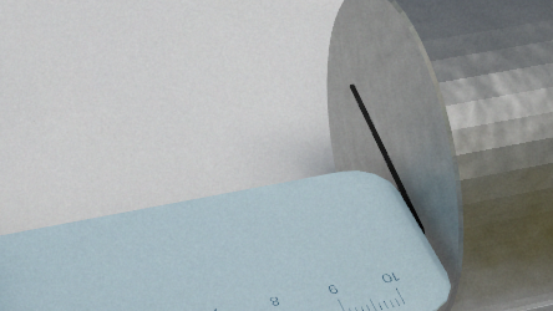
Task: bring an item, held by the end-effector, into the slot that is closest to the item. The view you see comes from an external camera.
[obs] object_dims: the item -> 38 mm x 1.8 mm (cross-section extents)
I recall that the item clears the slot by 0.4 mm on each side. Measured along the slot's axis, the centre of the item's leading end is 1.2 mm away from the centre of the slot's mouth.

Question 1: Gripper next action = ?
Roll the item 10° clockwise, as seen from its rear end. Move the item 13.4 mm up in the image and 13.9 mm farther from the camera. Then push it straight in.
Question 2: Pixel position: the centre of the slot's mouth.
[386, 158]
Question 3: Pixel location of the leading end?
[422, 229]
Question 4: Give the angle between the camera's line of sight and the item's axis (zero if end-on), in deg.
71°
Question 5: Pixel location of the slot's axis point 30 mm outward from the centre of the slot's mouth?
[227, 187]
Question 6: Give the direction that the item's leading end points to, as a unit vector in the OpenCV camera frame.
[0.96, -0.17, 0.23]
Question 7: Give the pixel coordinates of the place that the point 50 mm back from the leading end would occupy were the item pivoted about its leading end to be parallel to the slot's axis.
[139, 285]
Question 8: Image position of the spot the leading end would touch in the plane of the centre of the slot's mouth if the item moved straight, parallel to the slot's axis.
[428, 228]
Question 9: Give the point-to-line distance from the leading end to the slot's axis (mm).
19.3 mm
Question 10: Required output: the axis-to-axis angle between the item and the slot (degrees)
1°
